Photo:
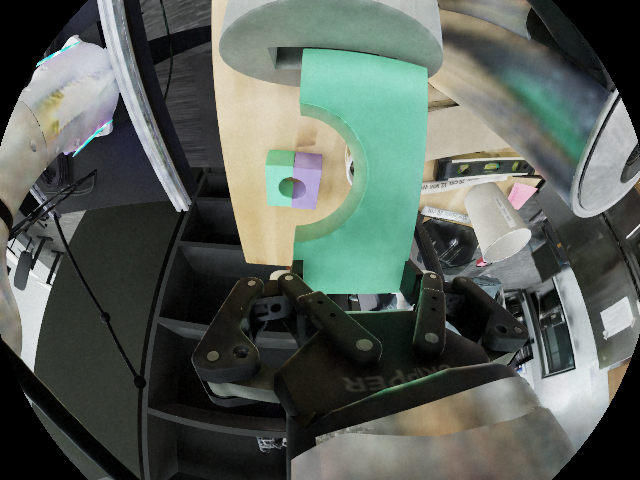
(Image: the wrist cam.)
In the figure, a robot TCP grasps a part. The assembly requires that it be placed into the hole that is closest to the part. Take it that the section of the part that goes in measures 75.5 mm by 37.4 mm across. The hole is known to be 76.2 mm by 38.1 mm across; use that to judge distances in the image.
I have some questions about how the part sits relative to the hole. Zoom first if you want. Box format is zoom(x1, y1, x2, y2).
zoom(240, 0, 570, 330)
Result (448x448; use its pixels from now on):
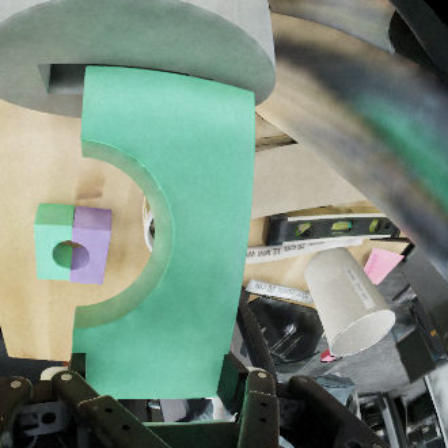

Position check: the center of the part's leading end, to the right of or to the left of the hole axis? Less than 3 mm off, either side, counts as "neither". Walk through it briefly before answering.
Leading end at (165, 88), hole at (122, 82)
Gap along the axis ≈ 1.5 mm
Pushed straight in, it lands at (165, 85)
Its miss has a component of 42.9 px to the right
Scale that way ≈ 2.12 px/mm
Offset = 42.9 / 2.12 = 20.2 mm
=> right

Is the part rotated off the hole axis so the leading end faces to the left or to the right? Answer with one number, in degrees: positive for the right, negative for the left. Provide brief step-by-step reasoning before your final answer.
Leading end at (165, 88)
50 mm back along its center line: (161, 184)
If it were straight, that would be at (161, 185)
The difference has a component of 0.2 px to the left
At about 2.16 px/mm, that's 0.2 / 2.16 = 0.1 mm
Its back end leans asin(0.1 / 50) = 0° that way
=> 0

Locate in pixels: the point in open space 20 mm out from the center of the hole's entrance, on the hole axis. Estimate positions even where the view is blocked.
(121, 118)

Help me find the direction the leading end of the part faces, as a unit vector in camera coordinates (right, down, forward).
[0.05, -0.94, -0.33]

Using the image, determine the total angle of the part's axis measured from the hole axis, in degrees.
1
